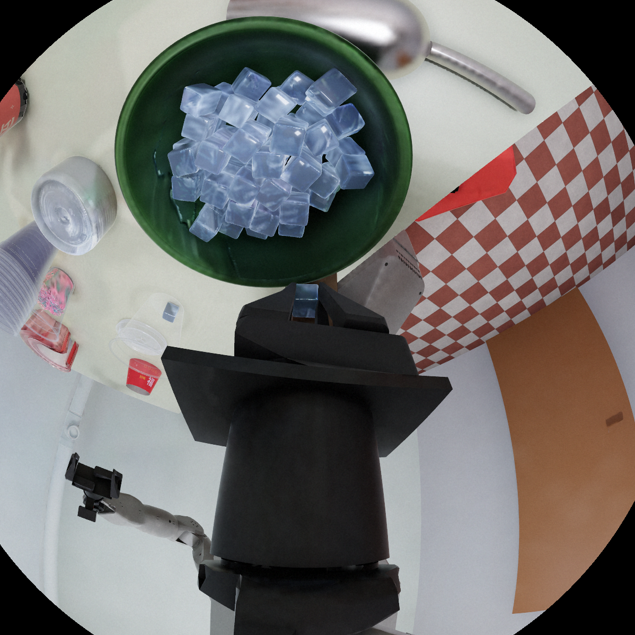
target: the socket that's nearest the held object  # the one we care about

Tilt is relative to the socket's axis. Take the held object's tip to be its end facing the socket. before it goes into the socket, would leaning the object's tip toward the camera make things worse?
yes
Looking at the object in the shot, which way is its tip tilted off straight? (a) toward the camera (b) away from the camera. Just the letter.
a
